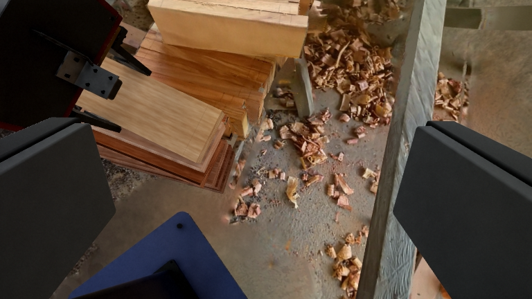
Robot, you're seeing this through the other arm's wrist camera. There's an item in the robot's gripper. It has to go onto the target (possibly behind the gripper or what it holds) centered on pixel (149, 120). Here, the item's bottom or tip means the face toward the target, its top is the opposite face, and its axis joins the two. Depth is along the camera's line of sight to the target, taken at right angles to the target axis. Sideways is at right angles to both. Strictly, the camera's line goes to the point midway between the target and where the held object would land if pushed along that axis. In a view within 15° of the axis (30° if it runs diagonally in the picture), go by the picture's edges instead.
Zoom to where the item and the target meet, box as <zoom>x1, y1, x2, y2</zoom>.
<zoom>50, 10, 290, 250</zoom>
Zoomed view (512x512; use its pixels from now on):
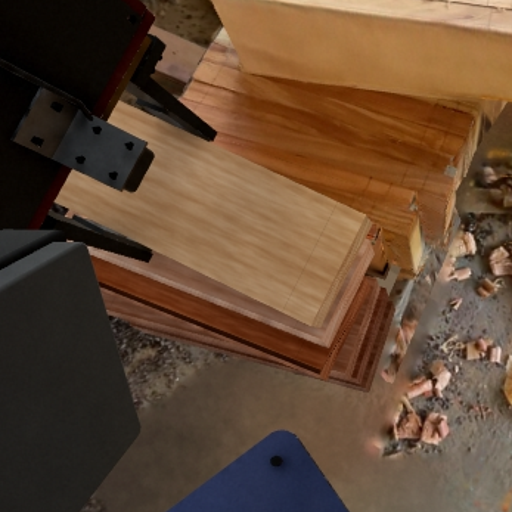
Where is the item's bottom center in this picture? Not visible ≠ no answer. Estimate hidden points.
x=211, y=211
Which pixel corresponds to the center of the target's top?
x=211, y=236
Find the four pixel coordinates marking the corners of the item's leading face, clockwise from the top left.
x=108, y=100, x=372, y=223, x=320, y=327, x=54, y=198
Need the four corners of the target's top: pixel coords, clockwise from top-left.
x=114, y=145, x=370, y=239, x=321, y=340, x=51, y=234
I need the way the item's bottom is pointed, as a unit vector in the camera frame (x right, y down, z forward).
[0.03, 0.10, 0.99]
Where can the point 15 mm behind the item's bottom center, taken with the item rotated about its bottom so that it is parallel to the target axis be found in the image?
x=201, y=199
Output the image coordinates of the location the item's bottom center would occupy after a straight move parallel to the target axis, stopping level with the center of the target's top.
x=220, y=221
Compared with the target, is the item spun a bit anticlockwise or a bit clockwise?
clockwise
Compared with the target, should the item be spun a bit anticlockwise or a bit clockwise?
anticlockwise
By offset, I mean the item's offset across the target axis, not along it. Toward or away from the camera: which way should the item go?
Toward the camera
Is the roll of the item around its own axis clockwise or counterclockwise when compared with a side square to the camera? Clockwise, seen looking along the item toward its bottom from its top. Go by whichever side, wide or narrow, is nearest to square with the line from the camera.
counterclockwise
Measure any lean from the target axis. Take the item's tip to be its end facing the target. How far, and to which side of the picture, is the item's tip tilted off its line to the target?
11.1° to the right
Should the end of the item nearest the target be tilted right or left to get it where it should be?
left
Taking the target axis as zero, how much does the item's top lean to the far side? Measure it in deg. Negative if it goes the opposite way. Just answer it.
-8.0
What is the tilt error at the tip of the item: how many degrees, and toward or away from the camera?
8.0° away from the camera
